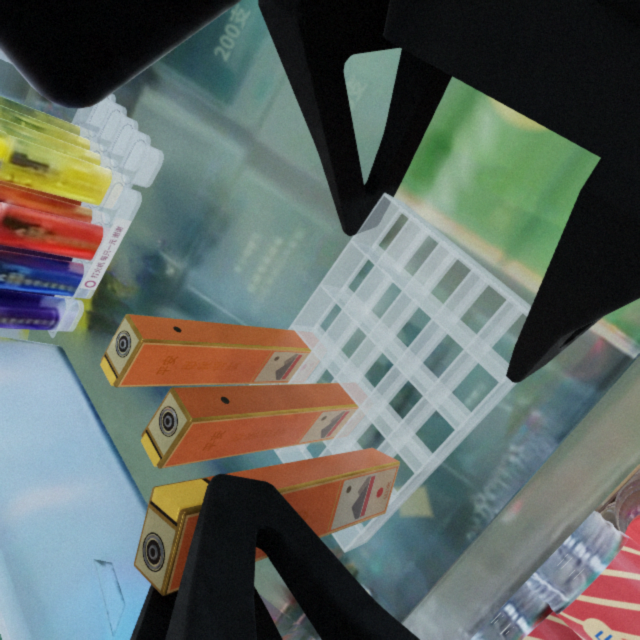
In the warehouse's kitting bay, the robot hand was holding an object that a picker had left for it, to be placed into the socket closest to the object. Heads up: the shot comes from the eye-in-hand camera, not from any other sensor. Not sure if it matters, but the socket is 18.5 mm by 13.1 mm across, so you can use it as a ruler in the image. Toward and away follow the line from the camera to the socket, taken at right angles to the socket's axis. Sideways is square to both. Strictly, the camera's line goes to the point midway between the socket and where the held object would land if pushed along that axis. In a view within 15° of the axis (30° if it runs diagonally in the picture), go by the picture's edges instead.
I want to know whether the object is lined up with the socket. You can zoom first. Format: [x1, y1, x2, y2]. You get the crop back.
[240, 380, 440, 580]
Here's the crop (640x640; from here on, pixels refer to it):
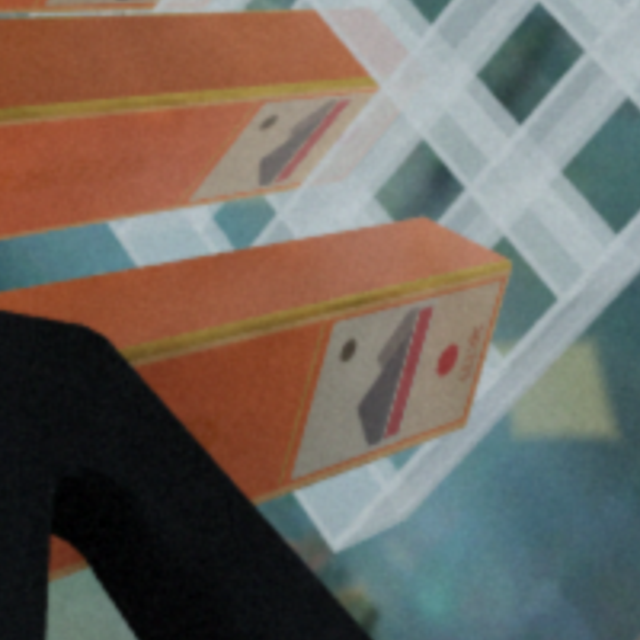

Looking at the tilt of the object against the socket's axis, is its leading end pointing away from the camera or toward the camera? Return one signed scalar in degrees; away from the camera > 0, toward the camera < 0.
-1

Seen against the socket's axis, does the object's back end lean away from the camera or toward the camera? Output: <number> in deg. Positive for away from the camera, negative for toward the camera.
1

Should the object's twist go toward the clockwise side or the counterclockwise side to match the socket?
clockwise

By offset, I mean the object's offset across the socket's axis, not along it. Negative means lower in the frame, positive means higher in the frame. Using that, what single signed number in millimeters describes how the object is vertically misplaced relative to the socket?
-0.7 mm

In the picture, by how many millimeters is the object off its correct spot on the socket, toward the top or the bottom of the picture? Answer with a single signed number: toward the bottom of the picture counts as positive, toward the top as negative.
+0.7 mm
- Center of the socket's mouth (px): [457, 308]
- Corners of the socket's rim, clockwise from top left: [470, 195], [557, 299], [443, 422], [363, 317]
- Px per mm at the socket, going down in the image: 10.6
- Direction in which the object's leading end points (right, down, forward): [0.62, 0.09, 0.78]
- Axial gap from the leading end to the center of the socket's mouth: 2.4 mm
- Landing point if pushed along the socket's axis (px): [457, 316]
